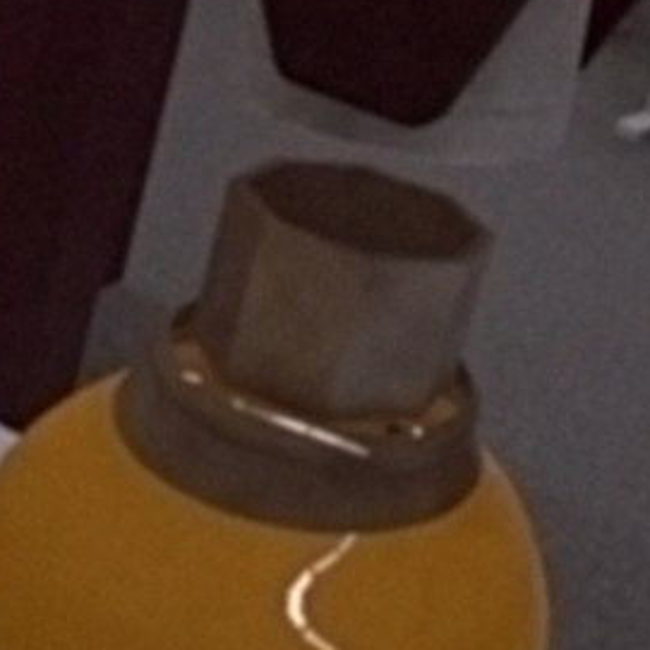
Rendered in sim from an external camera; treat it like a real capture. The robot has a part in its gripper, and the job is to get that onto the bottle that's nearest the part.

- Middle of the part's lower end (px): (401, 108)
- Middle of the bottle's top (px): (367, 207)
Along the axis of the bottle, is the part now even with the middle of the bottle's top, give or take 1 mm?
No
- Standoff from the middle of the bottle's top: 1.05 cm
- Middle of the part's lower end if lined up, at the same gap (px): (396, 106)
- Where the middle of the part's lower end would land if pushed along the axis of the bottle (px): (373, 209)
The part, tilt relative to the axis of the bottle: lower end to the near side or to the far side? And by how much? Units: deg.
Near side, 1°
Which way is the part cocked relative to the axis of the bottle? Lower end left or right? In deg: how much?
Right, 4°
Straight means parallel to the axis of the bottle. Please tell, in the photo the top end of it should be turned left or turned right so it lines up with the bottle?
right
